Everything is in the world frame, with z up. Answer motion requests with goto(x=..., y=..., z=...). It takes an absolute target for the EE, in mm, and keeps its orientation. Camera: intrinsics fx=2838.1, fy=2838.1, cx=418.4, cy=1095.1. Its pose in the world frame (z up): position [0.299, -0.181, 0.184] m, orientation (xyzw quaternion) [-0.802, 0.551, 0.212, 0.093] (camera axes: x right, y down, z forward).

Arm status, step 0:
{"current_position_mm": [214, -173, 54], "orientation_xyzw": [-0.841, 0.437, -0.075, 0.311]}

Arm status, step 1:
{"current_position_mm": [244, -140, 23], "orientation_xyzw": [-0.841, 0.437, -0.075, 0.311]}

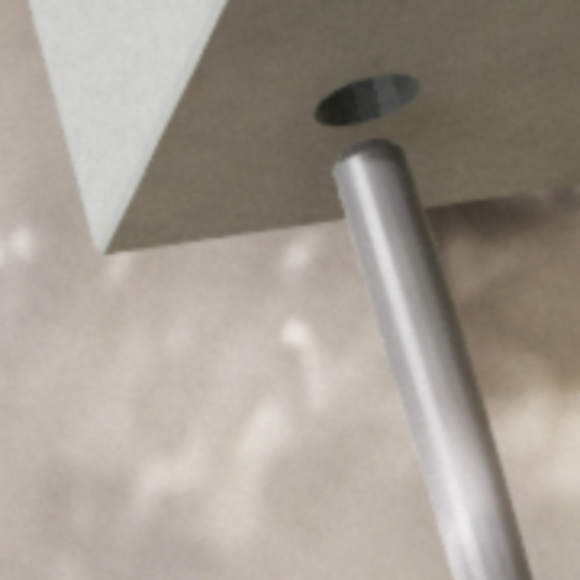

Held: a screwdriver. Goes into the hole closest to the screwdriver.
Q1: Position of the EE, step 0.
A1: [214, -173, 54]
